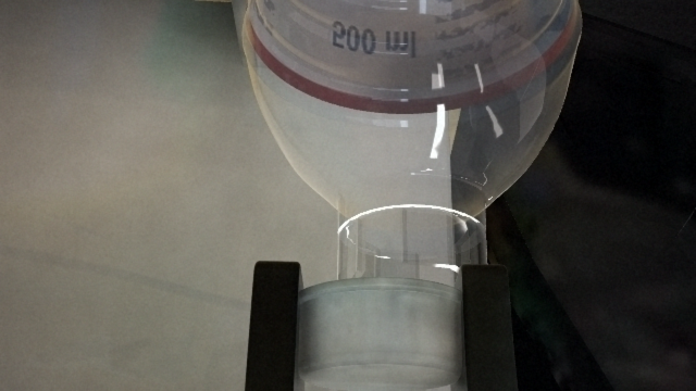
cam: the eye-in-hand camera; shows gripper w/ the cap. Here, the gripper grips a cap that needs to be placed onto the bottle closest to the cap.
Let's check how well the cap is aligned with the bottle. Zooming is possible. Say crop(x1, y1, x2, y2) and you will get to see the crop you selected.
crop(230, 101, 520, 391)
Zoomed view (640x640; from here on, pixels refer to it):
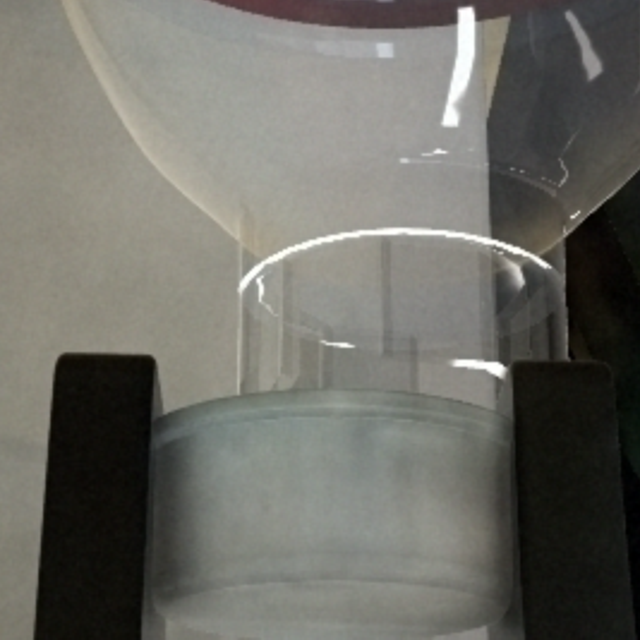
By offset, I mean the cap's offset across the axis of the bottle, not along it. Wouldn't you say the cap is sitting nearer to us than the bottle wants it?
Yes
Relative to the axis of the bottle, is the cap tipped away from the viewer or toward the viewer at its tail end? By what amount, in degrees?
1° away
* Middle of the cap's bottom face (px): (331,445)
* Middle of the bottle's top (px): (402,401)
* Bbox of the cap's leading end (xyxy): [135, 386, 530, 493]
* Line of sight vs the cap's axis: 74°
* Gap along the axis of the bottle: 4.1 mm
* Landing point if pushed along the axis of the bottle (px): (332,393)
